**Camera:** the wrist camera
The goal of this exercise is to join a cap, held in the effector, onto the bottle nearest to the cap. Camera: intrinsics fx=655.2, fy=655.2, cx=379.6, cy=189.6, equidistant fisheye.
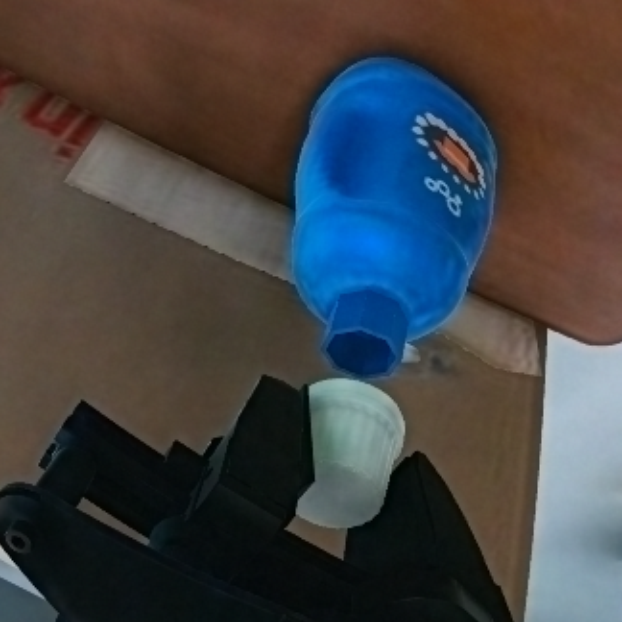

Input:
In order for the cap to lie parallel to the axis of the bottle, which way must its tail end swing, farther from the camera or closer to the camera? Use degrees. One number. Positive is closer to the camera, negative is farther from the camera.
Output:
-15
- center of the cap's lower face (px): x=347, y=421
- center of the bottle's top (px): x=361, y=353
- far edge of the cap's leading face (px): x=338, y=460
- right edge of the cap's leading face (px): x=403, y=433
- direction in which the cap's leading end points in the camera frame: [0.09, -0.36, 0.93]
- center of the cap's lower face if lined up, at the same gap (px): x=344, y=425
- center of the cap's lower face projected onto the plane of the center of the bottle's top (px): x=363, y=349
